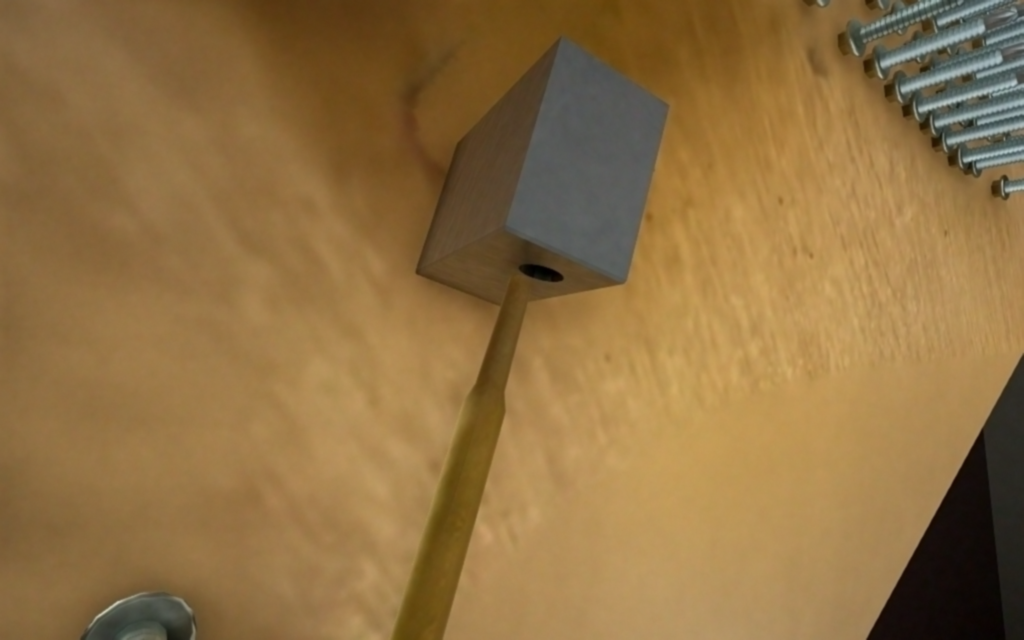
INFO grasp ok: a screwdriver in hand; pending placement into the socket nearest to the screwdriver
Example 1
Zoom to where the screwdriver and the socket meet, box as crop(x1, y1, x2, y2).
crop(400, 220, 690, 510)
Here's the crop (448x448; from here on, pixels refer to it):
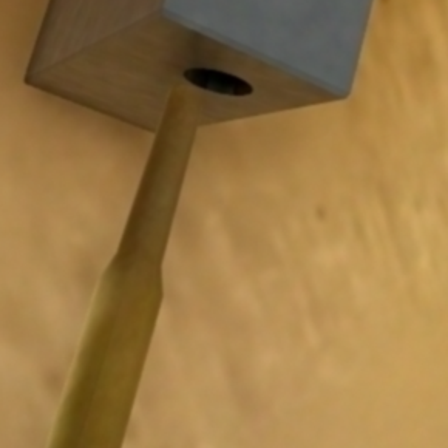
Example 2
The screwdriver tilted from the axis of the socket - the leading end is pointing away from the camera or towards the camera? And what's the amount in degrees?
away, 4.9°
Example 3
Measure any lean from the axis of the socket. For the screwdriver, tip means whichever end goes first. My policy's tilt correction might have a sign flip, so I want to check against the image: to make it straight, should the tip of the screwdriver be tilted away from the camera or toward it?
The tip should be tilted toward the camera.
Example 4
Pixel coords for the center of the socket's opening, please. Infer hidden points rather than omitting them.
[217, 82]
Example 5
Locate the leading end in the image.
[187, 92]
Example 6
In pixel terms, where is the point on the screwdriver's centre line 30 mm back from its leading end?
[96, 403]
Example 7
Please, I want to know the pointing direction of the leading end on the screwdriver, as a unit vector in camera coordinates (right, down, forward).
[0.27, -0.92, 0.27]
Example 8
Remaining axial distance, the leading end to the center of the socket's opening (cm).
0.18 cm
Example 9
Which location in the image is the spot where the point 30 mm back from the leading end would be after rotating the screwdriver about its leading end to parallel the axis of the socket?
[99, 402]
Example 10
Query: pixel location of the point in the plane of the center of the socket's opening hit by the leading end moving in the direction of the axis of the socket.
[192, 75]
